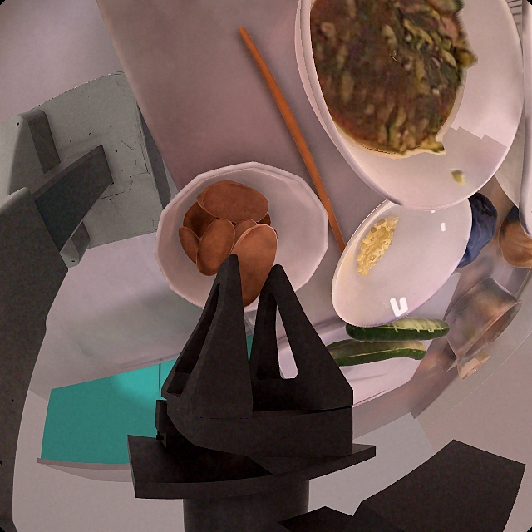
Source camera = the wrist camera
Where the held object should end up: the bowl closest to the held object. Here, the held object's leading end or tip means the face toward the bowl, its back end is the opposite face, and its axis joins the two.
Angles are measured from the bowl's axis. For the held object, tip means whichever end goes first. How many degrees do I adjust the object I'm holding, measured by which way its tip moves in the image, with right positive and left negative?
7.1°
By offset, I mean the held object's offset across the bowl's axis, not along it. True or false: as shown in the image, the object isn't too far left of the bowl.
False
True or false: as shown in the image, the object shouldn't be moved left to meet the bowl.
True
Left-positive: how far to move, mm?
-2 mm
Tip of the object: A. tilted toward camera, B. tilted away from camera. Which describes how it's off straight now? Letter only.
B
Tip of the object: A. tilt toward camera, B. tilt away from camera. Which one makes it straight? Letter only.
A
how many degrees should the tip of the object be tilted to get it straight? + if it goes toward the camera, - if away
+10.2°
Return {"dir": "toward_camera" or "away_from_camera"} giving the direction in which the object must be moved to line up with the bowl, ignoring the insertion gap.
{"dir": "away_from_camera"}
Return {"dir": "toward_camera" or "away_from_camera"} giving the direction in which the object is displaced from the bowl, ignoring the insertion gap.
{"dir": "toward_camera"}
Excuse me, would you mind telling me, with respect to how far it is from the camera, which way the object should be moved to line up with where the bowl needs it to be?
Farther from the camera
